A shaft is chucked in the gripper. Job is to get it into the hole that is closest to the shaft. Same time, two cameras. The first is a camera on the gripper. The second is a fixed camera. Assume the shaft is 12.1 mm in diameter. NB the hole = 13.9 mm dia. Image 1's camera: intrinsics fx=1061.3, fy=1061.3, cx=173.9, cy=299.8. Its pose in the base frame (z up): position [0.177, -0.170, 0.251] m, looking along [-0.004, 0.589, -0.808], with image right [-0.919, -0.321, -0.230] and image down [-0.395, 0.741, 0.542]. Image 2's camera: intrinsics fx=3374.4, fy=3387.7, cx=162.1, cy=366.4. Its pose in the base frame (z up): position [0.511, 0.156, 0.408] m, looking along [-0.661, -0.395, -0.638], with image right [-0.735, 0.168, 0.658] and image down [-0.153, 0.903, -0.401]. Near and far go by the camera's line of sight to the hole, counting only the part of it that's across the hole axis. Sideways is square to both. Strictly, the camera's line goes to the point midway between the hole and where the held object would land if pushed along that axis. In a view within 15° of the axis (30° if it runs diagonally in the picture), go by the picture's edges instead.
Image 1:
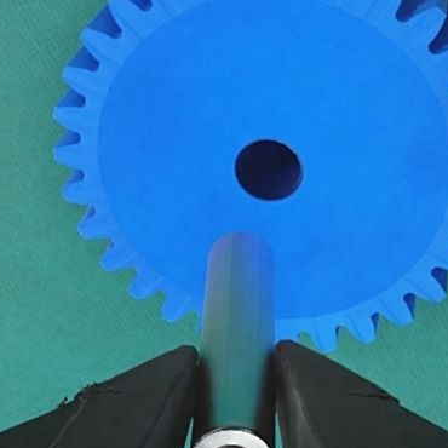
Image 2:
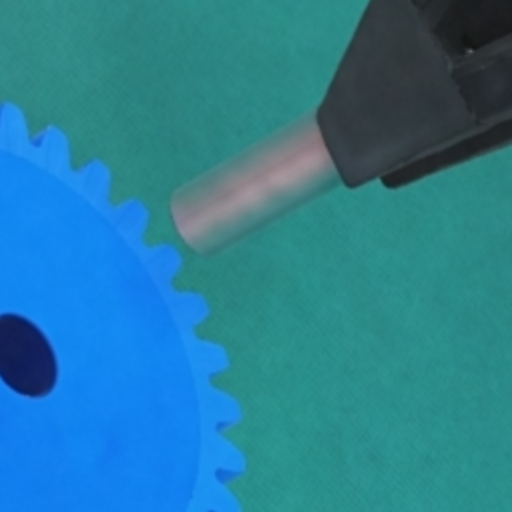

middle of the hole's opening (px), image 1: [268, 170]
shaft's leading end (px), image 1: [241, 258]
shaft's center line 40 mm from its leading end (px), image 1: [235, 399]
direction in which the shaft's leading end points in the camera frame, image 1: [0.08, -0.56, 0.82]
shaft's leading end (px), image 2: [194, 224]
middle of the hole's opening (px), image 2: [22, 355]
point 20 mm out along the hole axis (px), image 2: [103, 303]
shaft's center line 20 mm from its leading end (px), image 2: [294, 166]
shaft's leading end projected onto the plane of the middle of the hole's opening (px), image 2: [21, 335]
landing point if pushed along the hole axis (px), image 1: [276, 158]

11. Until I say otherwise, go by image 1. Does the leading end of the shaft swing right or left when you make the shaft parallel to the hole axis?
right

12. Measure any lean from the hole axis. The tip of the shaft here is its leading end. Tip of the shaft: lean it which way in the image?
Right

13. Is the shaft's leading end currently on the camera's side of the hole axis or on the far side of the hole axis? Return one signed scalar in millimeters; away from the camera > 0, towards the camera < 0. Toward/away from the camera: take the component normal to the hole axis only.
-3

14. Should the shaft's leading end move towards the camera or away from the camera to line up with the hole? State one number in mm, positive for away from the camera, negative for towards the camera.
3

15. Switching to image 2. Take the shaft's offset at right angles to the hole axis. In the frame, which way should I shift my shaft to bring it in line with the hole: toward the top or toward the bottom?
bottom
